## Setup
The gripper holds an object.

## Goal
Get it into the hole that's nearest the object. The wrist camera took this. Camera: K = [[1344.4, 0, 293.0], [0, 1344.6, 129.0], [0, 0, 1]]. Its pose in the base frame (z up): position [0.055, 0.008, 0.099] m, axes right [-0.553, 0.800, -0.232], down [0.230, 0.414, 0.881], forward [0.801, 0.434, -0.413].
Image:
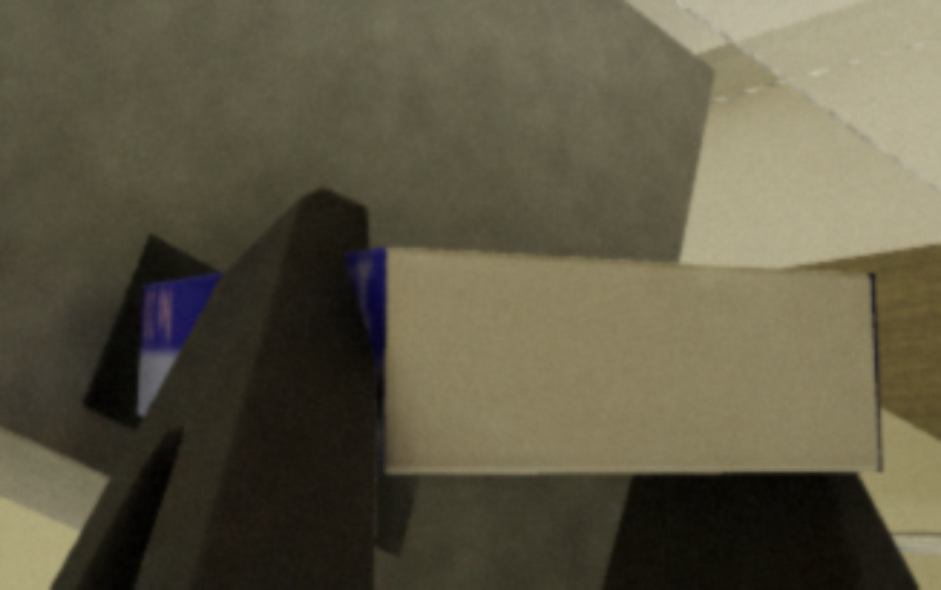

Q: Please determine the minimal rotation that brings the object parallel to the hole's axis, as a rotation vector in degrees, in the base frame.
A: [0, -11, -12]
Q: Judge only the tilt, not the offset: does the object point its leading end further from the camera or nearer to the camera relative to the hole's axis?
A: further
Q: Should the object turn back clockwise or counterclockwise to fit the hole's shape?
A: clockwise
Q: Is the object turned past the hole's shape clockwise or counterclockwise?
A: counterclockwise
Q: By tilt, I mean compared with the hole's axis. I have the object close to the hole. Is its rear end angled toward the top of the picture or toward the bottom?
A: Bottom
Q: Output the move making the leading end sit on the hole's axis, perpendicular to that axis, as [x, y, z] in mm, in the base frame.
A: [0.0, 1.0, 3.6]
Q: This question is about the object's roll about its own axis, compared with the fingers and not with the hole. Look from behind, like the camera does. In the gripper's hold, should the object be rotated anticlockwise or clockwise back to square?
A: It should be rotated clockwise by 18 degrees.
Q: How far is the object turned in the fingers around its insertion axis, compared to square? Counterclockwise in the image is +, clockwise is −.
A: 18°
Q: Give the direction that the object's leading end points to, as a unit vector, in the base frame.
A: [0.96, 0.20, -0.18]
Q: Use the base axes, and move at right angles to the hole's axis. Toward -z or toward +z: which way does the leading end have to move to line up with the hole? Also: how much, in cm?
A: 0.4 cm +z
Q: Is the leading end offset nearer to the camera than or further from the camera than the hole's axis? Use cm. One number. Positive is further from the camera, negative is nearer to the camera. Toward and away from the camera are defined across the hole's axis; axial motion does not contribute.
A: +0.1
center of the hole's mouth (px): (277, 400)
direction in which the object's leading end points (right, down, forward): [-0.33, 0.14, 0.93]
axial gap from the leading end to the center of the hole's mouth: 0.4 cm
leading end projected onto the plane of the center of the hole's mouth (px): (278, 358)
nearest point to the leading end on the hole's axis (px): (305, 396)
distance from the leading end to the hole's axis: 0.4 cm
